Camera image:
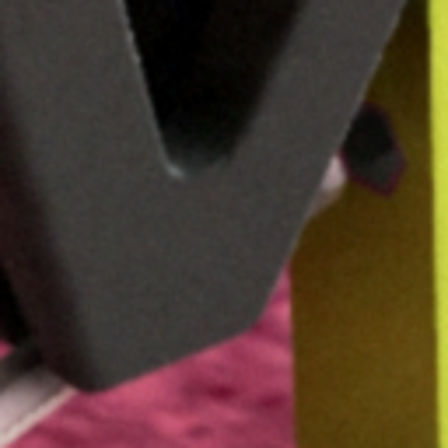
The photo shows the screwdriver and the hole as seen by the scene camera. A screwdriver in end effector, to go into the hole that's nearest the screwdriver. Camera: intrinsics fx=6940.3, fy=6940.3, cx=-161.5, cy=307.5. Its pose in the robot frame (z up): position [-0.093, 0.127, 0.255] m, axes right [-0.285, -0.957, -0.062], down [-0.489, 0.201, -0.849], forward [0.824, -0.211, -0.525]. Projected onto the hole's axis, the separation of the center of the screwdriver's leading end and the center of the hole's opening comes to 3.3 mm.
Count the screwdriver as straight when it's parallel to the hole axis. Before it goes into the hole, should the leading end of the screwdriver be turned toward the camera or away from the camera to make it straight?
away
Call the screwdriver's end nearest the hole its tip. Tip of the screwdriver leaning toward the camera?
Yes
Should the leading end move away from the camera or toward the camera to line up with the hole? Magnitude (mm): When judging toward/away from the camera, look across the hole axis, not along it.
Away, 0.1 mm
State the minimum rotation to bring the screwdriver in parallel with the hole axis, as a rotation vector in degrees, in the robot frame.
[13, 6, 4]
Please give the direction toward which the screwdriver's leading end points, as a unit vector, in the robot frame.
[0.34, -0.91, 0.24]
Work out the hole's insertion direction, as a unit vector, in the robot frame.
[0.42, -0.91, 0.00]
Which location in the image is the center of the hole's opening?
(366, 144)
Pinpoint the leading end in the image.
(327, 160)
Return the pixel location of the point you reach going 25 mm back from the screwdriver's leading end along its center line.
(26, 385)
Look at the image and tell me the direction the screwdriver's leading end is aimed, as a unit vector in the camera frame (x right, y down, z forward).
[0.76, -0.55, 0.35]
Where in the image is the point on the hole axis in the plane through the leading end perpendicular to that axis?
(329, 164)
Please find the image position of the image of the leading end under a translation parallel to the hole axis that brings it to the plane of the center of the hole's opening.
(365, 140)
